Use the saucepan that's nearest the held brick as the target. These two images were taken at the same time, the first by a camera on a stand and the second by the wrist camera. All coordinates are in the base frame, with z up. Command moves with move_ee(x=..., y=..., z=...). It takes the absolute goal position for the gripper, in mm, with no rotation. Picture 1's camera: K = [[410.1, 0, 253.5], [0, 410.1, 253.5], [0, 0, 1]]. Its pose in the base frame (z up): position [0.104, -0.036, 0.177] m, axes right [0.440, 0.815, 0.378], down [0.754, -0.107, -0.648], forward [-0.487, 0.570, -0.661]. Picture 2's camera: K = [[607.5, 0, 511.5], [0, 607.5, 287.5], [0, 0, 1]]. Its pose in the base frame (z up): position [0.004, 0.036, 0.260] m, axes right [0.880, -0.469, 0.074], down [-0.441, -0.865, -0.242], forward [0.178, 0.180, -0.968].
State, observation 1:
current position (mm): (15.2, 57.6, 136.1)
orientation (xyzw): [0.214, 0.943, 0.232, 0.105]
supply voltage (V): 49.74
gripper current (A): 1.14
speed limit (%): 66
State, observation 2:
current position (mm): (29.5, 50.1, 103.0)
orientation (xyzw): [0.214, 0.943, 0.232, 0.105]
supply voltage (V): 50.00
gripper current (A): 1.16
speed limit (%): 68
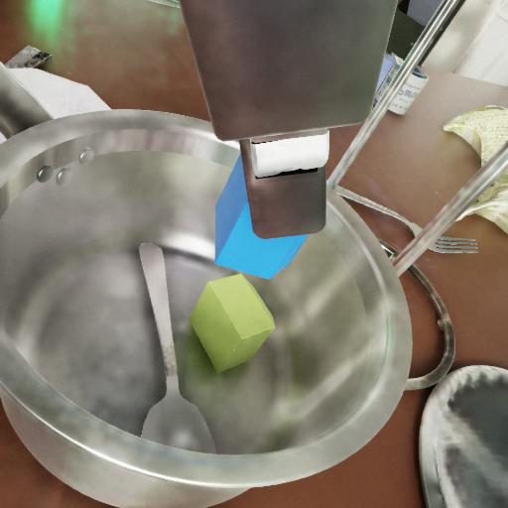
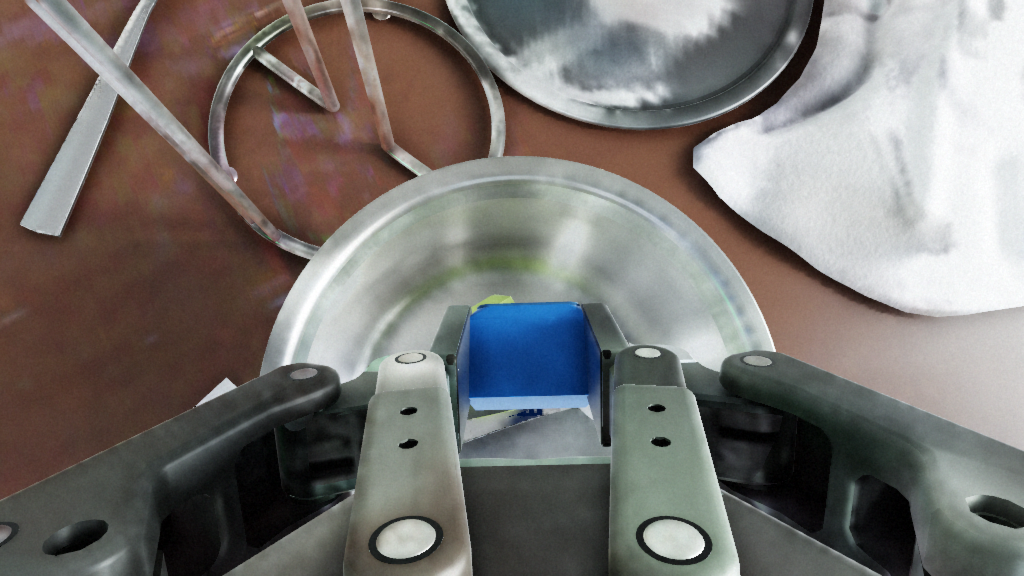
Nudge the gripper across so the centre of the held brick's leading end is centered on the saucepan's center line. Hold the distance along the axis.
move_ee(x=25.4, y=42.7, z=103.0)
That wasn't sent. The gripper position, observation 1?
(15.2, 57.6, 136.1)
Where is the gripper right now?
(29.5, 50.1, 103.0)
